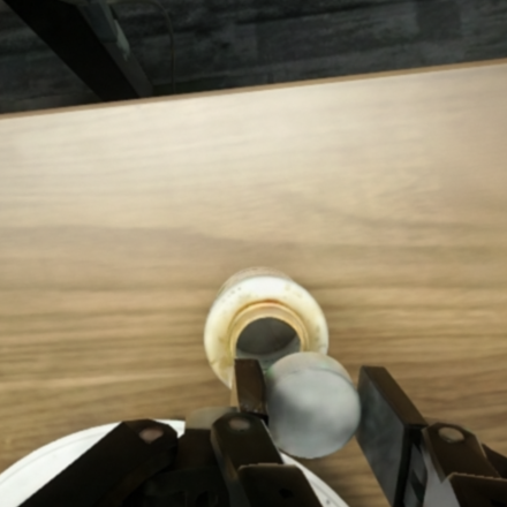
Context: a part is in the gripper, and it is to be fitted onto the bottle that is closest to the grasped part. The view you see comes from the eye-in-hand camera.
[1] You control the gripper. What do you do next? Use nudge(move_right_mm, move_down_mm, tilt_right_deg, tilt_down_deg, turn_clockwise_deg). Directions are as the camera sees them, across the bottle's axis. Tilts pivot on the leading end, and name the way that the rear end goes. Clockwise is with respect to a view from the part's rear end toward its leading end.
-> nudge(-10.0, -11.7, -5, -11, 0)

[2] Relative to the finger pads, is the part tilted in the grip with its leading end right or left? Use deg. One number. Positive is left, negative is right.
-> 0.9
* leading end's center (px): (305, 396)
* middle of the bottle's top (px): (268, 350)
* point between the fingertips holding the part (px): (304, 392)
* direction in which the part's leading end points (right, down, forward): [-0.04, -0.20, 0.98]

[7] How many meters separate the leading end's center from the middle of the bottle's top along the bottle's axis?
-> Can't tell exactly when looking along the axis: probably 0.001 to 0.019 m. A look from the side would settle it.
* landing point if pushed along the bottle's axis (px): (302, 389)
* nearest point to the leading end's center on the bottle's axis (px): (270, 355)
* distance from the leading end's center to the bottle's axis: 0.015 m
